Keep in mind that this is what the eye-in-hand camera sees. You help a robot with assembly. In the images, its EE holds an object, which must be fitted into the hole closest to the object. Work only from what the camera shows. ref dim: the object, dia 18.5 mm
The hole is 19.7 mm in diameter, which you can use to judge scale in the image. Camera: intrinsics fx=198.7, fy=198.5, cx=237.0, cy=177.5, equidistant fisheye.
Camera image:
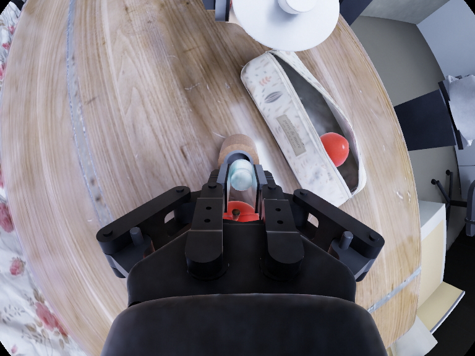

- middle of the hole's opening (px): x=238, y=164
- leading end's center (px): x=241, y=169
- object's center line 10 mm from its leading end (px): x=241, y=175
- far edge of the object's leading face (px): x=241, y=179
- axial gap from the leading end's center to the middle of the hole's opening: 4 mm
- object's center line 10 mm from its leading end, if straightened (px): x=241, y=175
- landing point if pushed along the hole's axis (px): x=241, y=167
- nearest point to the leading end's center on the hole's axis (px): x=238, y=166

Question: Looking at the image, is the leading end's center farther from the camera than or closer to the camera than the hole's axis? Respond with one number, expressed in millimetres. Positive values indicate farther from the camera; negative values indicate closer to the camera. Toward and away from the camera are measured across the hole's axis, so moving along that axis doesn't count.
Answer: 3

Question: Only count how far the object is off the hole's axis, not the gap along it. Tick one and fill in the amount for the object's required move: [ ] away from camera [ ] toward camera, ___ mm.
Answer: Toward camera, 3 mm

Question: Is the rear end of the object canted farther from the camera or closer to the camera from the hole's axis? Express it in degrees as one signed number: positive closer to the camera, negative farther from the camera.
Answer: 0
